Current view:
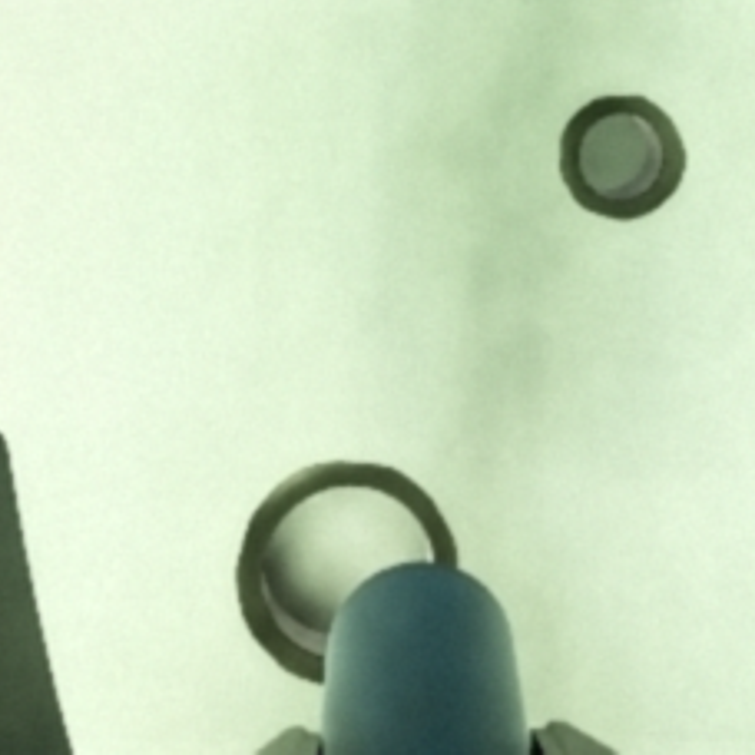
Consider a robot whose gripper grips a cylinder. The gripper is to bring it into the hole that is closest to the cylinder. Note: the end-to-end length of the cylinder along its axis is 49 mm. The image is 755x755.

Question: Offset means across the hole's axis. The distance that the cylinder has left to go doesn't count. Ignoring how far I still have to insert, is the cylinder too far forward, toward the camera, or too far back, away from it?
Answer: It's too far forward.
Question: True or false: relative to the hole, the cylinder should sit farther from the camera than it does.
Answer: True
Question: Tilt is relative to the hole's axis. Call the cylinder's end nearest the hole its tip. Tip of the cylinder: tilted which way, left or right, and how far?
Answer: 4° to the right
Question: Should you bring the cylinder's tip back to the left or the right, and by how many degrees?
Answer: The left, 4°
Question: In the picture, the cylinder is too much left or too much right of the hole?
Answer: Too much right
